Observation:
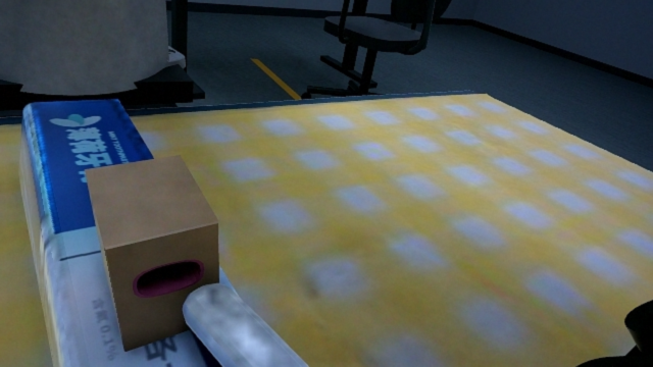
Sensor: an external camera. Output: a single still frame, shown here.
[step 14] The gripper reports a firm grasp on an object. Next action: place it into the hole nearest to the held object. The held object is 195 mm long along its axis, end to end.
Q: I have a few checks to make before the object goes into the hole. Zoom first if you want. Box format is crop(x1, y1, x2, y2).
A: crop(60, 157, 270, 367)
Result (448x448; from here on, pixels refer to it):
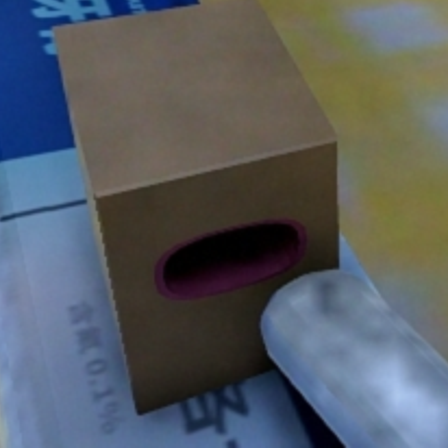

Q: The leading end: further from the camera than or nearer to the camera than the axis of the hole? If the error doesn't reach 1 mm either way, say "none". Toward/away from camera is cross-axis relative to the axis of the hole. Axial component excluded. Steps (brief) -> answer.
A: Leading end at (291, 286), hole at (233, 259)
Gap along the axis ≈ 1.9 mm
Pushed straight in, it lands at (287, 275)
Its miss has a component of 37.1 px further from the camera
Scale that way ≈ 5.59 px/mm
Offset = 37.1 / 5.59 = 6.6 mm
=> Further

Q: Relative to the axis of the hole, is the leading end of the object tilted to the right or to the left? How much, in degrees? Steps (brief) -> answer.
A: Leading end at (291, 286)
20 mm back along its center line: (386, 395)
If it were straight, that would be at (345, 408)
The difference has a component of 43.6 px to the right
At about 9.35 px/mm, that's 43.6 / 9.35 = 4.7 mm
Its back end leans asin(4.7 / 20) = 14° that way, so its leading end points to the left
=> Left, 14°

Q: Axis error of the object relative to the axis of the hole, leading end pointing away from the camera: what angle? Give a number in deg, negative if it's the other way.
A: -7
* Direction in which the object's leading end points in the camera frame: [-0.69, -0.51, 0.51]
